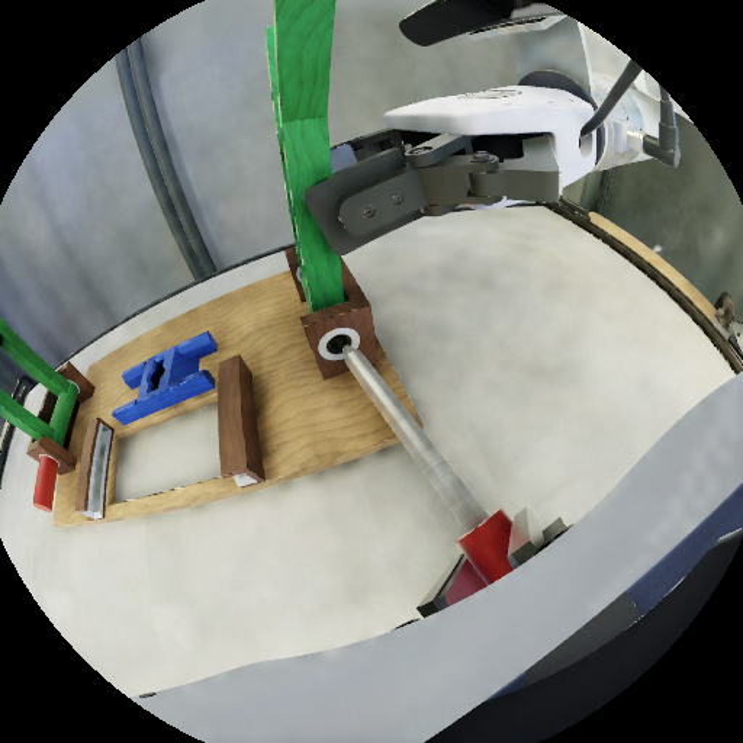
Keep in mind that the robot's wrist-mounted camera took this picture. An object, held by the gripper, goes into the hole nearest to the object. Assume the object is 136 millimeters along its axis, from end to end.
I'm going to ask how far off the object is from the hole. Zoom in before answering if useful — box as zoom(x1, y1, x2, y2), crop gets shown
zoom(290, 280, 440, 430)
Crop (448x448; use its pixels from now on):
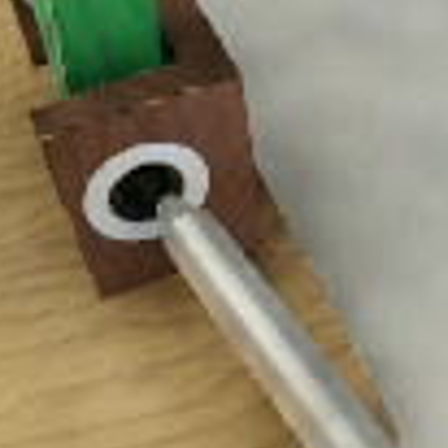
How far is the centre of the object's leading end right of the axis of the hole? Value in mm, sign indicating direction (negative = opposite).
2
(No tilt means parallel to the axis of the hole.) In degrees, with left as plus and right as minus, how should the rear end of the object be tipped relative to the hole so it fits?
+10°
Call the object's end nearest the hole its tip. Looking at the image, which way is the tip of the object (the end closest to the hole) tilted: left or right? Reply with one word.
left
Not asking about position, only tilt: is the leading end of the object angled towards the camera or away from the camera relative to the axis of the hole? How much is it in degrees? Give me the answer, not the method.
0°
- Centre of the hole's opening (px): (146, 192)
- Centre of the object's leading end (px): (167, 203)
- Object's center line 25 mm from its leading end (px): (244, 306)
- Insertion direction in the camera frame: [-0.34, -0.72, 0.60]
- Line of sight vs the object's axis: 47°
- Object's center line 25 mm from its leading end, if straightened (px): (217, 320)
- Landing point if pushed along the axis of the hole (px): (162, 191)
